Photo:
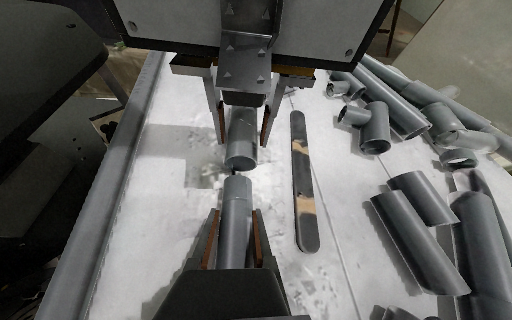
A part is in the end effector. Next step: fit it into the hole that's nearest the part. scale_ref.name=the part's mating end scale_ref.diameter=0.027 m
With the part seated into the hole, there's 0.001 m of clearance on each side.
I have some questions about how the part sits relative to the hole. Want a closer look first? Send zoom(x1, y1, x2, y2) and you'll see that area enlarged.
zoom(140, 100, 330, 290)
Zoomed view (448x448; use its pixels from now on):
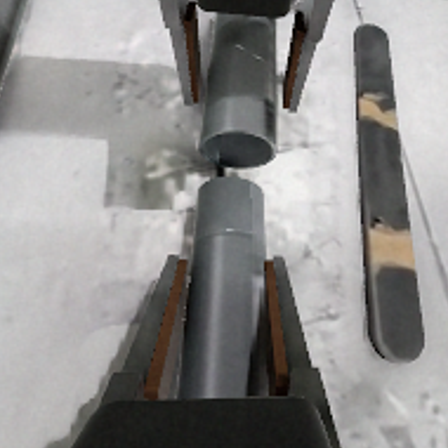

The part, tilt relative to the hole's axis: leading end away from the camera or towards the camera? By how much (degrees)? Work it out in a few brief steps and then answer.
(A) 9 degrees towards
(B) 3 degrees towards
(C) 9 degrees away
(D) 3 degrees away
If it were straight, the part would be seen about 68° from end-on
It's seen about 59° from end-on
Its back end leans 68 - 59 = 9° towards the camera, so its leading end points away from the camera
So: C

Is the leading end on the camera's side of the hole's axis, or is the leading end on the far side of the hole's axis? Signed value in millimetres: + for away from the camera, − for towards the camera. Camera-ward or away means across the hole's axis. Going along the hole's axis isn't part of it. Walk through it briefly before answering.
Leading end at (230, 195), hole at (238, 150)
Gap along the axis ≈ 18.1 mm
Pushed straight in, it lands at (233, 155)
Its miss has a component of 5.8 px away from the camera
Scale that way ≈ 1.14 px/mm
Offset = 5.8 / 1.14 = 5.1 mm
So: 5.1

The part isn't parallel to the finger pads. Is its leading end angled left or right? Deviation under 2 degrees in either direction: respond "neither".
neither
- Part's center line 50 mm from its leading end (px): (223, 331)
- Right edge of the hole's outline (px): (273, 152)
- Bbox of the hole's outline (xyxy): [203, 131, 273, 166]
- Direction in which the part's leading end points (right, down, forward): [-0.03, -0.77, 0.64]
